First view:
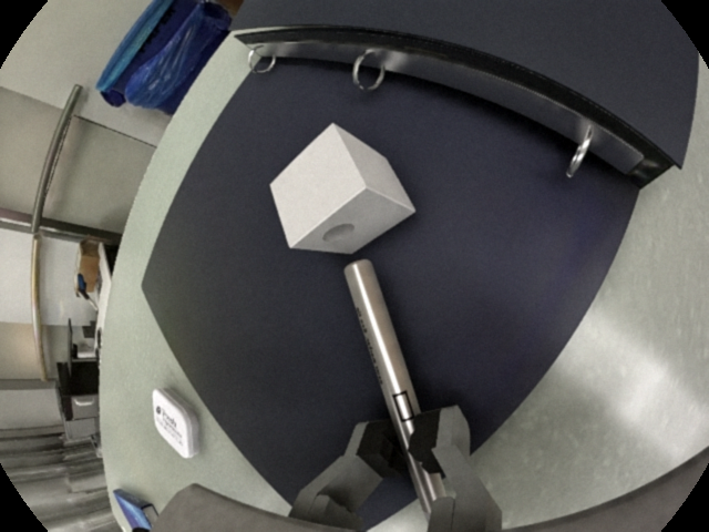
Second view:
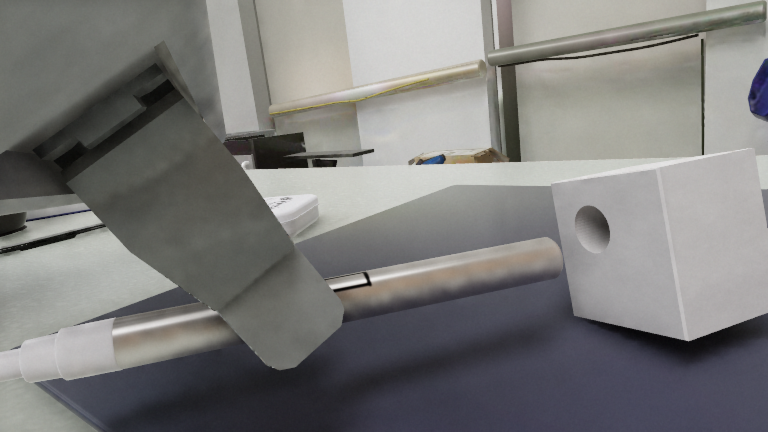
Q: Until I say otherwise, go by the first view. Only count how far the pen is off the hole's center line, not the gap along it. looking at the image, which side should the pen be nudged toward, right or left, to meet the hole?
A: left
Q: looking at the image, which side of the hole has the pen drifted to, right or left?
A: right
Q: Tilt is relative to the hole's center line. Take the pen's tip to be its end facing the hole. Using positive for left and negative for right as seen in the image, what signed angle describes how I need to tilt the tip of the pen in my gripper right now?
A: 5°
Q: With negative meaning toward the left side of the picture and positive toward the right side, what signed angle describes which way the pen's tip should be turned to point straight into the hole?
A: -5°
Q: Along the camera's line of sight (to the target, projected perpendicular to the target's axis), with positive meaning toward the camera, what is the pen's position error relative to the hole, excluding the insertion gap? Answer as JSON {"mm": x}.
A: {"mm": -4.4}
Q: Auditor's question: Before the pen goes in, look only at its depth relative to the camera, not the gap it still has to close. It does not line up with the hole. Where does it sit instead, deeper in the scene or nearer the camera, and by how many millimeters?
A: Deeper in the scene, 4.4 mm
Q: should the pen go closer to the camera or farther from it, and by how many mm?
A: closer to the camera, 4.4 mm
